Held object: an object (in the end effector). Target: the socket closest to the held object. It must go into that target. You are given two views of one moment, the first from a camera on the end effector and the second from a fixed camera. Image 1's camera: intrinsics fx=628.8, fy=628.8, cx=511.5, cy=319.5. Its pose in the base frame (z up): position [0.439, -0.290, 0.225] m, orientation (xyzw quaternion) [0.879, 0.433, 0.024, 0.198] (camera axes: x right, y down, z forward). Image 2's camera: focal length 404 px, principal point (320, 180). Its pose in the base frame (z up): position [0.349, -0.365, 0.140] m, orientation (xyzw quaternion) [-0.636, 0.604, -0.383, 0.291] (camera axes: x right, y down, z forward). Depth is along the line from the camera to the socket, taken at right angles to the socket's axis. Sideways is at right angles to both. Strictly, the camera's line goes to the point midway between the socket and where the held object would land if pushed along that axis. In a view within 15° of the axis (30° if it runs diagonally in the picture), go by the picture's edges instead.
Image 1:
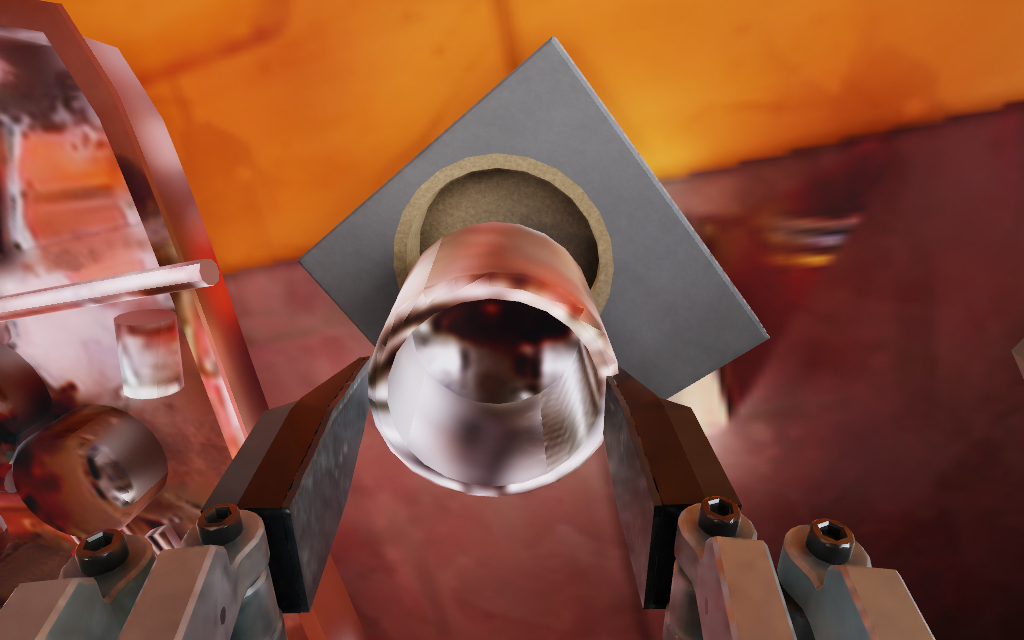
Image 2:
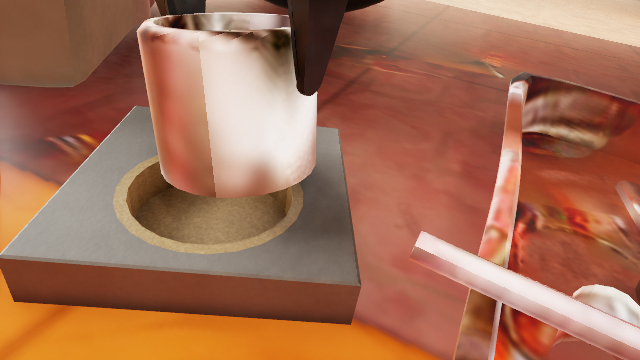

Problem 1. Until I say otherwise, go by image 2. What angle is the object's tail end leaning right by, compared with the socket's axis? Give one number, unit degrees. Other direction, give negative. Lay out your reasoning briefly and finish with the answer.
Leading end at (240, 160)
30 mm back along its center line: (234, 74)
If it were straight, that would be at (243, 77)
The difference has a component of 9.4 px left
At about 3.25 px/mm, that's 9.4 / 3.25 = 2.9 mm
Its tail end leans asin(2.9 / 30) = 6° that way, so its leading end points right
Answer: -6

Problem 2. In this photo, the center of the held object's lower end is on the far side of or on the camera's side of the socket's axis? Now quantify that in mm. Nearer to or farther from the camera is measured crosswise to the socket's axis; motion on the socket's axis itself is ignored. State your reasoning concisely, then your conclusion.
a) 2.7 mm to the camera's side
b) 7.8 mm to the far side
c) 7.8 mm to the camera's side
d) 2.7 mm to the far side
Image 2: leading end at (240, 160), socket at (213, 190)
Image 1: leading end at (496, 316), socket at (501, 267)
Let g be the gap along the axis, d the offset away from image 2's camera, and s the offset to the right in image 2
s ≈ 9.0 mm
In image 2 it looks 10.4 mm out along the axis: 0.82 g + 0.57 d - 0.02 s = 10.4
In image 1 it looks 5.0 mm across the axis (right is positive): 0.96 d - 0.28 s = 5.0
Solving: g = 7.5 mm, d = 7.8 mm
Answer: b

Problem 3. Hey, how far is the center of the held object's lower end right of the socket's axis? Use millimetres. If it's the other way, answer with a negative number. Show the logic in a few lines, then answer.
Leading end at (240, 160), socket at (213, 190)
Gap along the axis ≈ 7.5 mm
Pushed straight in, it lands at (240, 177)
Its miss has a component of 26.3 px right
Scale that way ≈ 2.92 px/mm
Offset = 26.3 / 2.92 = 9.0 mm
Answer: +9.0

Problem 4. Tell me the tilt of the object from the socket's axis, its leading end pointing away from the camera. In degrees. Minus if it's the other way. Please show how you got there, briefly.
Leading end at (240, 160)
30 mm back along its center line: (234, 74)
If it were straight, that would be at (243, 77)
The difference has a component of 3.7 px away from the camera
At about 1.1 px/mm, that's 3.7 / 1.1 = 3.4 mm
Its tail end leans asin(3.4 / 30) = 7° that way, so its leading end points towards the camera
Answer: -7
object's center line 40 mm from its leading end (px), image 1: (495, 385)
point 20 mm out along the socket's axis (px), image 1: (489, 290)
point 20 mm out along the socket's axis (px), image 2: (213, 138)
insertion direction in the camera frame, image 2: [-0.14, 0.83, 0.54]
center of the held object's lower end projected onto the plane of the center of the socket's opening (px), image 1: (500, 307)

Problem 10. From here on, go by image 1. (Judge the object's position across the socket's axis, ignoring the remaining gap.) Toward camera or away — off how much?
11.0 mm away from the camera.

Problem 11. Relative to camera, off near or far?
Far
